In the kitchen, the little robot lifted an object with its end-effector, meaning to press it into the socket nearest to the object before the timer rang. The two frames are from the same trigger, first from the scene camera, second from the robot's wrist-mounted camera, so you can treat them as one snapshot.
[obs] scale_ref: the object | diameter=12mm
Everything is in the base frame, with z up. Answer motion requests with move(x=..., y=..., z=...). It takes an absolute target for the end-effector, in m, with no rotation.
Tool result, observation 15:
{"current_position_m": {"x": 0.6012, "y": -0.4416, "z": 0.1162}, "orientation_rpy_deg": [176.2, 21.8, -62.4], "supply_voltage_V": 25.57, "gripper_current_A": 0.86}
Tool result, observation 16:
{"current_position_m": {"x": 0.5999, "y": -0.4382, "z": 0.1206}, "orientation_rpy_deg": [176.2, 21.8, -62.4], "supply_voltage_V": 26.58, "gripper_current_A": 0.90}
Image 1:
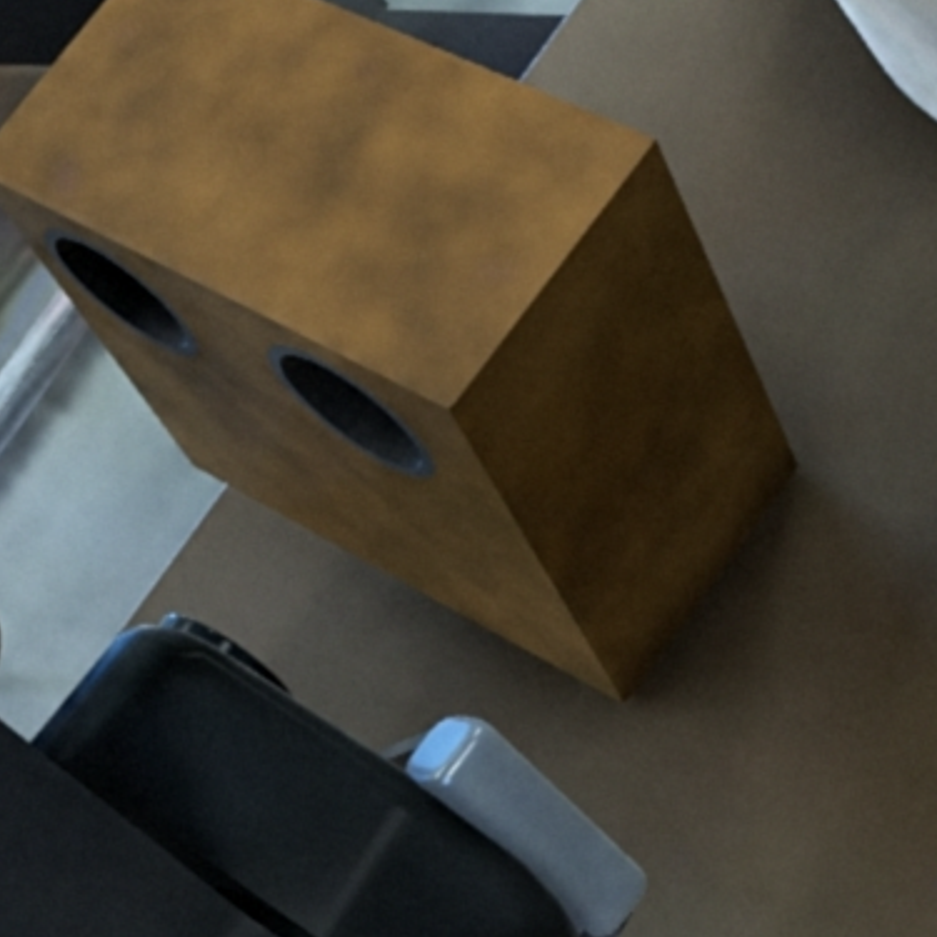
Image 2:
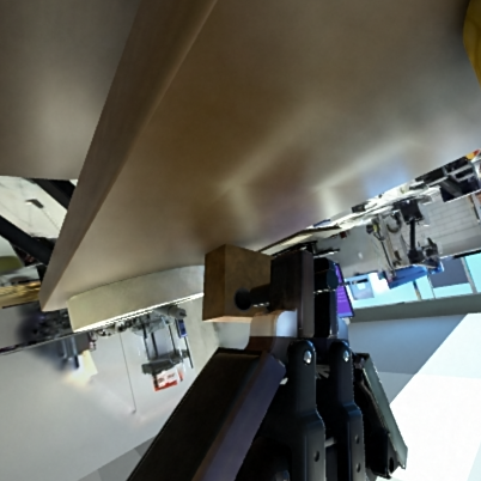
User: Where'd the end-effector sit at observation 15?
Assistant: {"x": 0.6012, "y": -0.4416, "z": 0.1162}
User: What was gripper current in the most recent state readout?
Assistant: 0.90 A
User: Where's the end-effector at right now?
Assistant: {"x": 0.5999, "y": -0.4382, "z": 0.1206}
